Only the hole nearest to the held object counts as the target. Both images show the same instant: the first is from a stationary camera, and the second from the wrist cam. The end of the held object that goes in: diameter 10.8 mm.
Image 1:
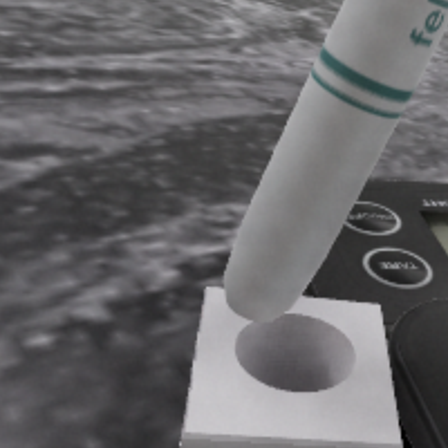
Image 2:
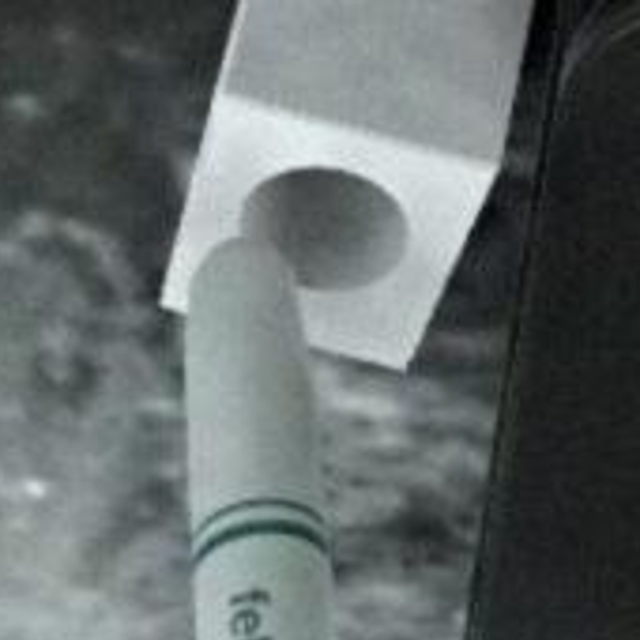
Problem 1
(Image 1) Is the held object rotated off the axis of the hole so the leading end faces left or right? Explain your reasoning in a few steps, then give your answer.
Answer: Leading end at [249, 310]
30 mm back along its center line: [358, 90]
If it were straight, that would be at [293, 77]
The difference has a component of 65.8 px right
At about 9.54 px/mm, that's 65.8 / 9.54 = 6.9 mm
Its rear end leans asin(6.9 / 30) = 13° that way, so its leading end points left
So: Left

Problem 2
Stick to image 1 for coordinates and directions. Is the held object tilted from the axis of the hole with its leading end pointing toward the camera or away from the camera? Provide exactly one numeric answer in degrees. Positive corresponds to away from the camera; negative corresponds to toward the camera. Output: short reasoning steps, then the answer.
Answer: If it were straight, the held object would be seen about 54° from end-on
It's seen about 59° from end-on
Its rear end leans 59 - 54 = 5° away from the camera, so its leading end points toward the camera
So: -5
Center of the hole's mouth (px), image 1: [296, 350]
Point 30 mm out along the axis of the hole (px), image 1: [345, 132]
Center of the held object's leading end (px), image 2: [239, 257]
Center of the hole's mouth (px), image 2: [323, 231]
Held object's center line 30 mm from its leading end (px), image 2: [260, 542]
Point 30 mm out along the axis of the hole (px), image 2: [257, 510]
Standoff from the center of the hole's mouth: 5.3 mm
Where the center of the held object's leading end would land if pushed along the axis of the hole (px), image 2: [251, 210]
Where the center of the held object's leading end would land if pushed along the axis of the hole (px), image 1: [242, 345]
